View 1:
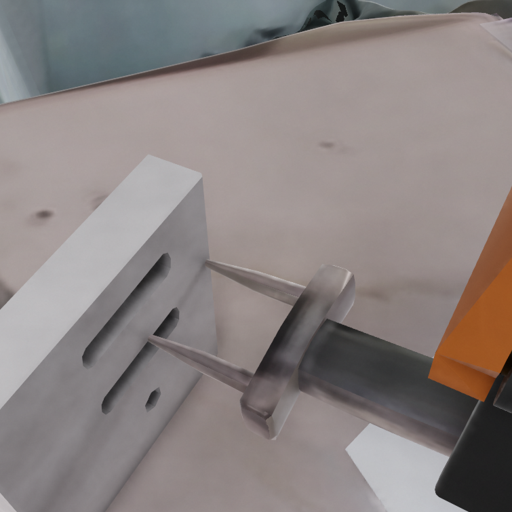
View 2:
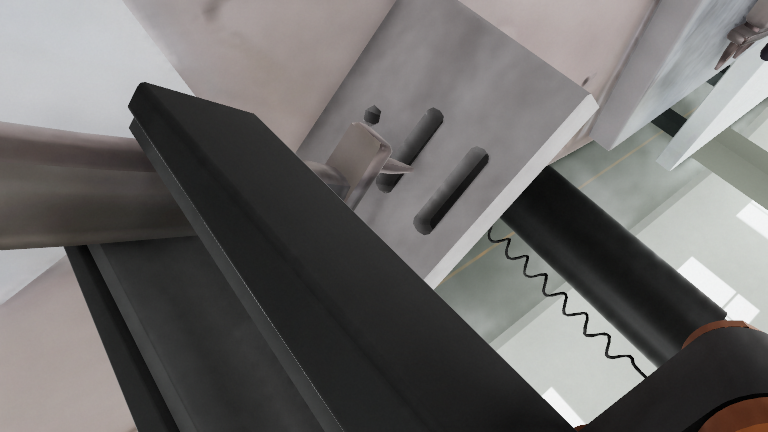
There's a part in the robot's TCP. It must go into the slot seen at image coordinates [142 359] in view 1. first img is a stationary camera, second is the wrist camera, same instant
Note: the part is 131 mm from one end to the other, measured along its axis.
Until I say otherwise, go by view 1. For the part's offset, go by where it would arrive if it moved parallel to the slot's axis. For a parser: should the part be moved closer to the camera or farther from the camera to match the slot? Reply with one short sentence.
It should be moved closer to the camera.
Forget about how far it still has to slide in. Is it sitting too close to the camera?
No
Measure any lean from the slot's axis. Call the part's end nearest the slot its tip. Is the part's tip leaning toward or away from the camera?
It's leaning away from the camera.
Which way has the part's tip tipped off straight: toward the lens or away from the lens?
Away from the lens, by 5°.
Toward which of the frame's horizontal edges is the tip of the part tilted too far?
Toward the bottom edge
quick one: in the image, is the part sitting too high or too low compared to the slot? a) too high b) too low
a
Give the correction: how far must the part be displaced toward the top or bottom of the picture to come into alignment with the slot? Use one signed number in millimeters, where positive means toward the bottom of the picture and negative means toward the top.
+15.8 mm
